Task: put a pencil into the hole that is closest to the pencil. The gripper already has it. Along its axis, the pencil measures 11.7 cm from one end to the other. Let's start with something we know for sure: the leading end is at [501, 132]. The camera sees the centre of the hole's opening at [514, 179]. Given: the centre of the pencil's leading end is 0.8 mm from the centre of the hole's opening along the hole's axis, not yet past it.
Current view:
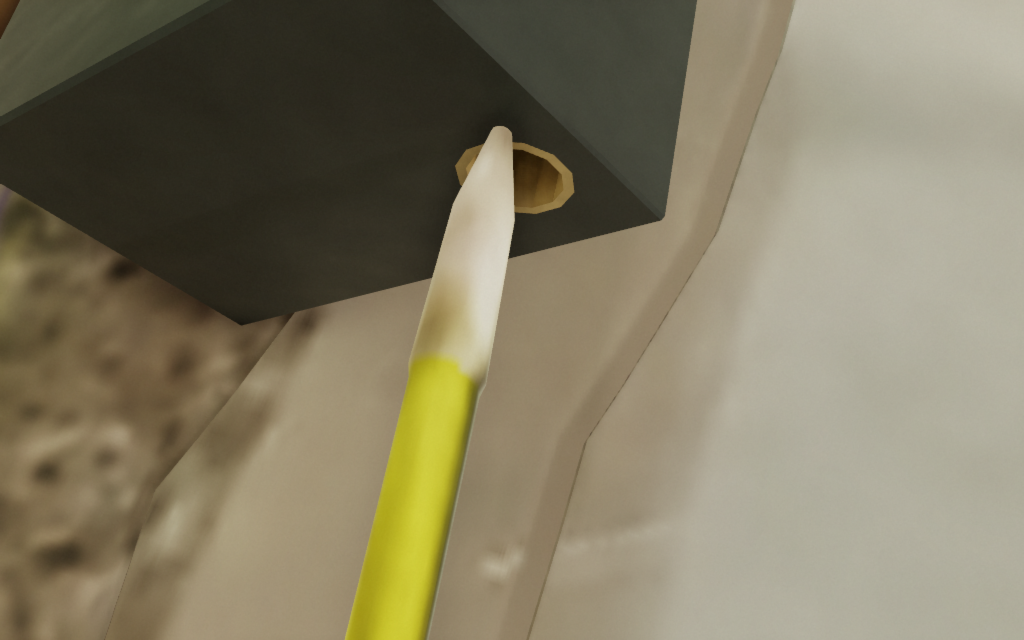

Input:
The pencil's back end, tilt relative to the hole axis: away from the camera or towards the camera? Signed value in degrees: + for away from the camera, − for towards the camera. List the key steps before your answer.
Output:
If it were straight, the pencil would be seen about 54° from end-on
It's seen about 55° from end-on
Its back end leans 55 - 54 = 1° away from the camera, so its leading end points towards the camera
Answer: 1

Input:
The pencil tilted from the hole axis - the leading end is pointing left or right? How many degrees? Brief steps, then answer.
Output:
Leading end at [501, 132]
30 mm back along its center line: [429, 450]
If it were straight, that would be at [427, 449]
The difference has a component of 2.4 px right
At about 13.19 px/mm, that's 2.4 / 13.19 = 0.2 mm
Its back end leans asin(0.2 / 30) = 0° that way
Answer: 0 degrees

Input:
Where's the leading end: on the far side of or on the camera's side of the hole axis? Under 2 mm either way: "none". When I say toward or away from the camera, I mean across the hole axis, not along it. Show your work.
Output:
Leading end at [501, 132], hole at [514, 179]
Gap along the axis ≈ 0.8 mm
Pushed straight in, it lands at [503, 125]
Its miss has a component of 49.6 px towards the camera
Scale that way ≈ 6.31 px/mm
Offset = 49.6 / 6.31 = 7.9 mm
Answer: camera's side
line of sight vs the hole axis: 57 degrees
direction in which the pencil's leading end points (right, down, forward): [0.18, -0.88, 0.44]
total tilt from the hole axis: 0 degrees
